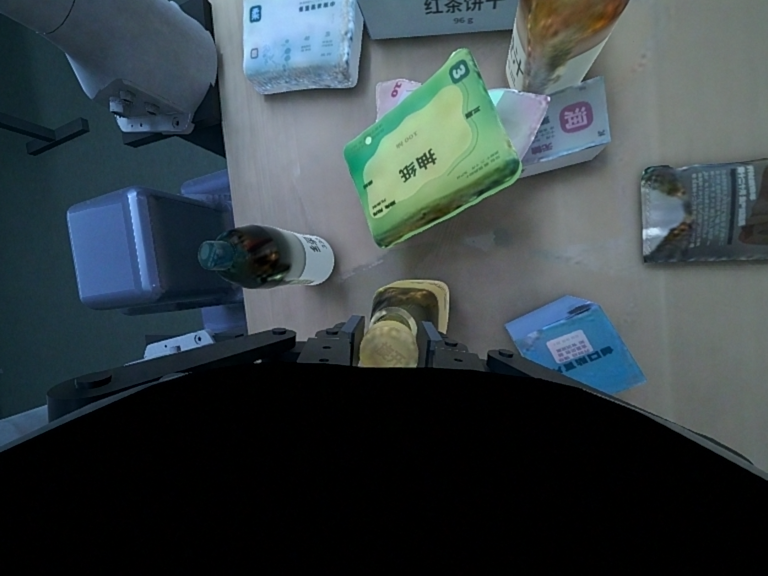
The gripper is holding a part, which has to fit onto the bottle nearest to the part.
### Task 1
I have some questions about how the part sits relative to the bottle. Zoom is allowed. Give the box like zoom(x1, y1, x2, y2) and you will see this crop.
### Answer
zoom(350, 270, 470, 390)
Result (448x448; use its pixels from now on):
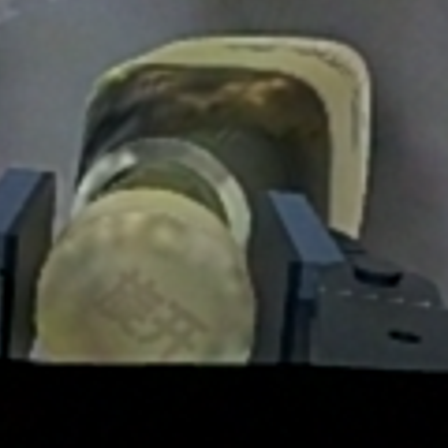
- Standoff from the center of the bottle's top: 31.8 mm
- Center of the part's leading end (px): [145, 283]
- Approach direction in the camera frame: [0.30, -0.07, 0.95]

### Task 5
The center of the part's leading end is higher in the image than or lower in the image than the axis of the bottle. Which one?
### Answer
Higher

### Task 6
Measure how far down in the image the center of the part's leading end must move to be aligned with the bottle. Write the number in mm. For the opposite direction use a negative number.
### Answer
2.9
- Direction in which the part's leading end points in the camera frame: [0.06, -0.12, 0.99]

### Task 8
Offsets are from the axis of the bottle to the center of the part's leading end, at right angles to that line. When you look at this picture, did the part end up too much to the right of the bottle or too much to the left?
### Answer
right

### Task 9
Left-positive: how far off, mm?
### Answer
-10.0 mm
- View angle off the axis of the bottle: 21.7°
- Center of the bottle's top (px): [141, 245]
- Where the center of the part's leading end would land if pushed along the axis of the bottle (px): [195, 233]
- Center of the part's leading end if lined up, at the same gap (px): [81, 296]
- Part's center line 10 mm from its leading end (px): [142, 308]
